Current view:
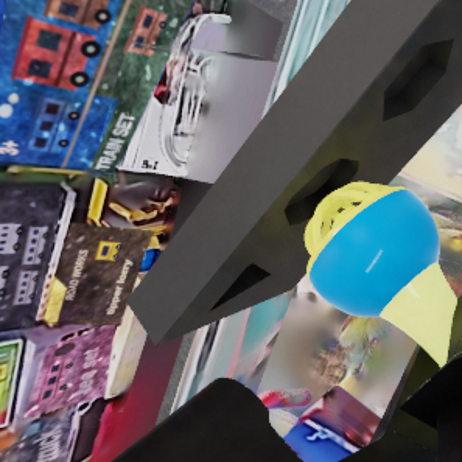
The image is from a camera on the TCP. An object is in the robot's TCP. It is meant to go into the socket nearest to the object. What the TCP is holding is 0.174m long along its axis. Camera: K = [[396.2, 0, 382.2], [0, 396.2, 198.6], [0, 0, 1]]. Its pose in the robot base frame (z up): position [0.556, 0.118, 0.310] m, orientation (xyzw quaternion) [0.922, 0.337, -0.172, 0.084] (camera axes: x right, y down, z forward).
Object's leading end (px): (330, 200)
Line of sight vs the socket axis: 70°
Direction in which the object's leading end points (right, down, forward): [-0.65, -0.68, 0.33]
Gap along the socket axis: 11.6 mm
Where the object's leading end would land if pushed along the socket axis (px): (315, 184)
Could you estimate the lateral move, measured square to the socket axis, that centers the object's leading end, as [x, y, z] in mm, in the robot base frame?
[-0.4, -5.8, -13.7]
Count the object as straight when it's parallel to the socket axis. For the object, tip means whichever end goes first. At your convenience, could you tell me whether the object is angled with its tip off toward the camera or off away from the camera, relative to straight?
Away
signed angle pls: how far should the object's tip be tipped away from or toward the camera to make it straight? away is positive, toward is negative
-5°
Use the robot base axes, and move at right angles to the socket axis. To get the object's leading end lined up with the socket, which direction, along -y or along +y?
-y
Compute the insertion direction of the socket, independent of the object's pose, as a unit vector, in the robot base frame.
[-1.00, 0.08, 0.00]
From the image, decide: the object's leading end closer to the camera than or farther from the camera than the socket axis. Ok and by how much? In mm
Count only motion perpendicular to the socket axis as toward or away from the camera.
Can't tell exactly from this view: probably between 23.0 mm closer and 13.0 mm closer. I'd look again from closer, or from another side.
